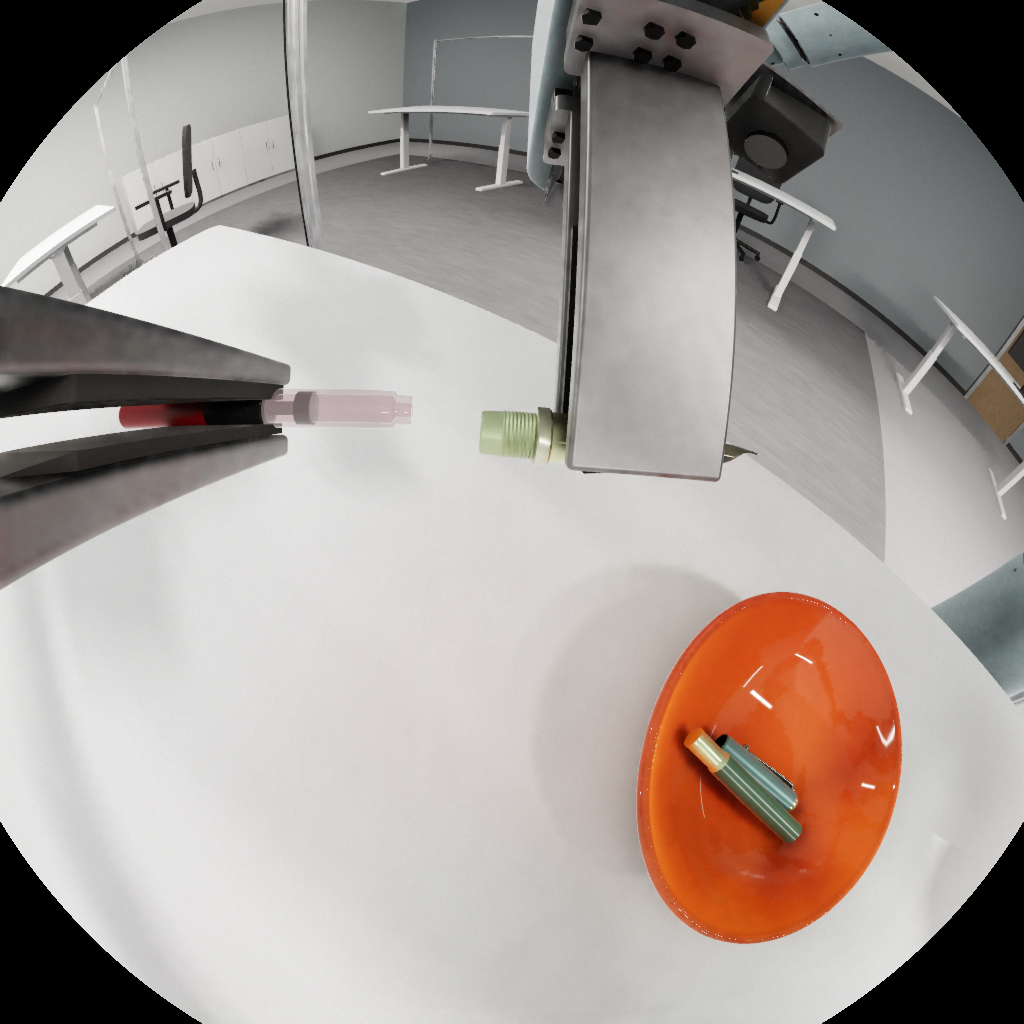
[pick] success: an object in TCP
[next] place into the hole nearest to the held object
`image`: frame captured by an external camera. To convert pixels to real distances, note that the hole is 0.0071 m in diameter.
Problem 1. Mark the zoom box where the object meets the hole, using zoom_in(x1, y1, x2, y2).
zoom_in(300, 270, 560, 530)
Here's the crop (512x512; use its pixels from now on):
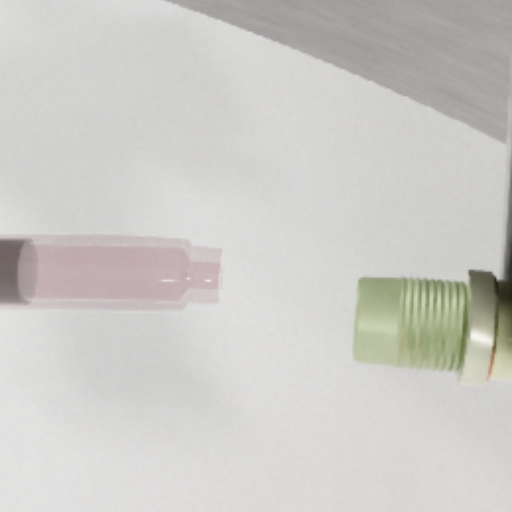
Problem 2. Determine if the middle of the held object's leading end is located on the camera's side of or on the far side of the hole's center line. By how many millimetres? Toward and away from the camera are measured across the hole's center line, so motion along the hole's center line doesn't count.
Hard to tell from this view: probably between 4.0 mm to the camera's side and 19.0 mm to the far side. A closer look or another angle would help.
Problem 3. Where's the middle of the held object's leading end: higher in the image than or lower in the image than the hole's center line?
Higher
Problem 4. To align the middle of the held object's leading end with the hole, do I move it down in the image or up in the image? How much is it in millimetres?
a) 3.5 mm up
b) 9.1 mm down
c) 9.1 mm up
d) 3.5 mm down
d
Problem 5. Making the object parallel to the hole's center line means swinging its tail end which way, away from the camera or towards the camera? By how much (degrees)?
6° away
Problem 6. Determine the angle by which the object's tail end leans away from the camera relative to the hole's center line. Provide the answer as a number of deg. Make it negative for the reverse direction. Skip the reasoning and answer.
-6
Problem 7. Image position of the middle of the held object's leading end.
[222, 276]
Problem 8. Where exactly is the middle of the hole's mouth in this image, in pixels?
[355, 319]
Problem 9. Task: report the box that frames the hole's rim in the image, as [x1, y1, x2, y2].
[353, 282, 358, 356]
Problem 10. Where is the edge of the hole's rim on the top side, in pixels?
[358, 282]
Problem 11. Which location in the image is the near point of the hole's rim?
[354, 320]
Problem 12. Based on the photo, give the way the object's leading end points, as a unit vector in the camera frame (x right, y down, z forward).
[0.99, 0.04, 0.16]
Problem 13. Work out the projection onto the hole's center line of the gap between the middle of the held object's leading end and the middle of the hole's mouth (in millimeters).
13.2
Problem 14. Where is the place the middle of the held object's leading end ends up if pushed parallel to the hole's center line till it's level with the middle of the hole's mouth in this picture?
[358, 283]
